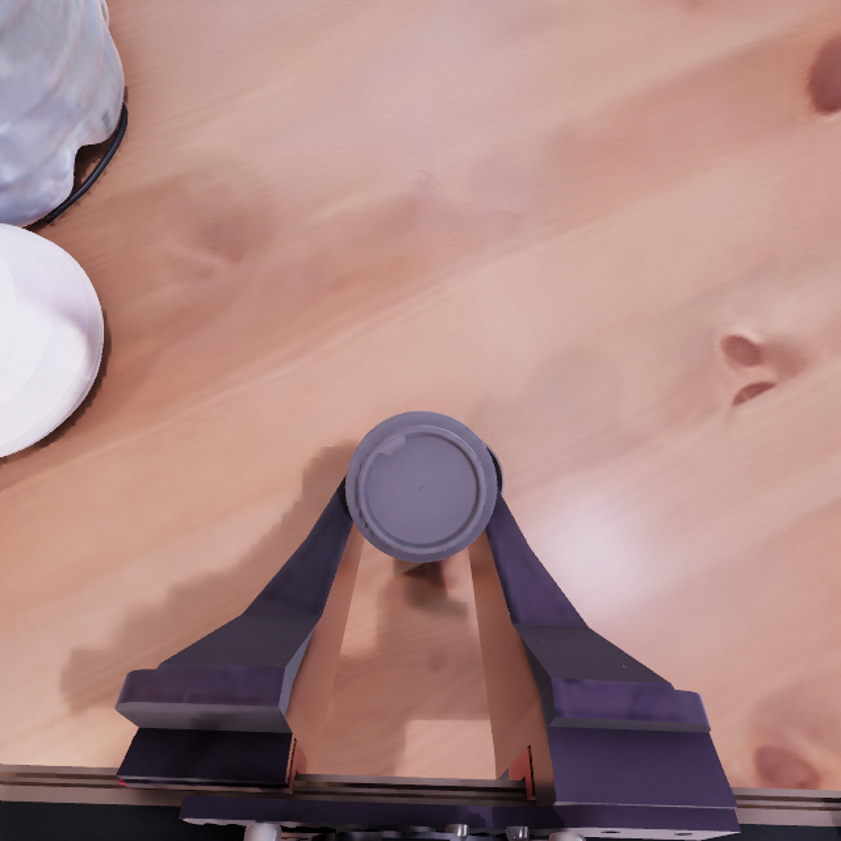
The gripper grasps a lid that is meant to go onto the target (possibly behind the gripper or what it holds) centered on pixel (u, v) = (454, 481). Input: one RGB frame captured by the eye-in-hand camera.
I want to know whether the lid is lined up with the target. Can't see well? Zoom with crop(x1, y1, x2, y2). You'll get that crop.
crop(320, 370, 600, 650)
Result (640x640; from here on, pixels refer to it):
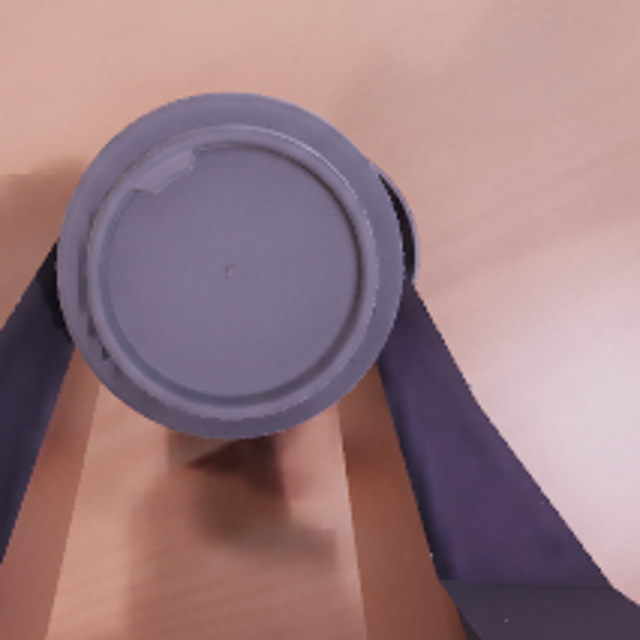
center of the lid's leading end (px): (230, 263)
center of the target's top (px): (306, 252)
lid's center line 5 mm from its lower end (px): (231, 270)
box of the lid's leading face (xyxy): [58, 92, 400, 432]
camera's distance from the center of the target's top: 17.1 cm
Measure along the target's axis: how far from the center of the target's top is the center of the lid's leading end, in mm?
Can't tell exactly from nearly end-on: about 29 to 47 mm. A side view would settle it.
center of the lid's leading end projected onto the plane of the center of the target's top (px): (229, 284)
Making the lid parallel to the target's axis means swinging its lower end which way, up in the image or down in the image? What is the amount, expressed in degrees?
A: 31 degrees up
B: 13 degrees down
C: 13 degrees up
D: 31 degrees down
B
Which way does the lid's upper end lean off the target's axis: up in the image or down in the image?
down
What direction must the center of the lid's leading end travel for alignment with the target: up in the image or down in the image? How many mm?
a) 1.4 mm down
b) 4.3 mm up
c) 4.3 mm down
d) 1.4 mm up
b
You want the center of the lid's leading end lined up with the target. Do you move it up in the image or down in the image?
up
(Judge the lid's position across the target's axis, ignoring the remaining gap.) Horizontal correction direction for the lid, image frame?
right
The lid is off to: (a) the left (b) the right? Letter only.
a
